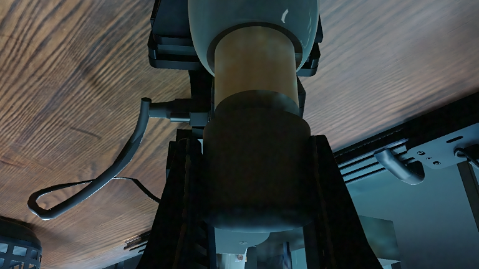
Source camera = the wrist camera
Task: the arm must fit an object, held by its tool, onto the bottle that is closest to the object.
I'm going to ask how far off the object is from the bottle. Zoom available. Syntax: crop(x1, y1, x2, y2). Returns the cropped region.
crop(160, 59, 370, 269)
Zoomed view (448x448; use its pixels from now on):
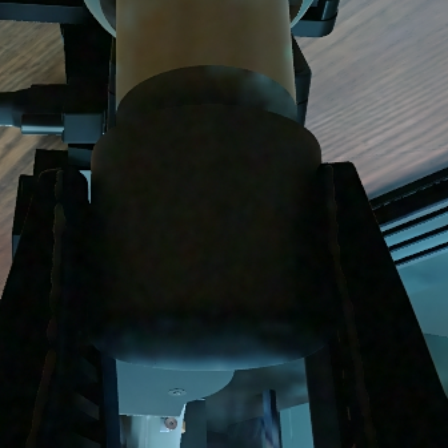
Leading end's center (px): [205, 161]
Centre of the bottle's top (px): [206, 125]
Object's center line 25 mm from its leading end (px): [209, 336]
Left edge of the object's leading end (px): [92, 164]
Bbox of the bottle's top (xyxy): [116, 72, 297, 170]
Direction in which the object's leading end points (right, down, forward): [0.00, -0.90, 0.44]
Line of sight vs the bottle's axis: 57°
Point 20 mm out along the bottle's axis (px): [210, 252]
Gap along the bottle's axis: 6 mm
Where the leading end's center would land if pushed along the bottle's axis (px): [204, 126]
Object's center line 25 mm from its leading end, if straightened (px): [211, 331]
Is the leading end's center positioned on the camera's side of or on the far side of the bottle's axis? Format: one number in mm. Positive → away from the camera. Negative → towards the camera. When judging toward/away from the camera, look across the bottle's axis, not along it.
0
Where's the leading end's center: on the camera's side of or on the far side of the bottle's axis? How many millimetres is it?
0 mm
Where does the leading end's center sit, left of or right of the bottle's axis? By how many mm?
0 mm
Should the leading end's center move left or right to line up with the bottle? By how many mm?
0 mm
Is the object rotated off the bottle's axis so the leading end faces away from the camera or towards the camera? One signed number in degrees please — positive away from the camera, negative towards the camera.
-4
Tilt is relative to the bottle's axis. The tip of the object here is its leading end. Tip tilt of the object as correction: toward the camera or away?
As correction, the tip should be tilted 4° away from the camera.
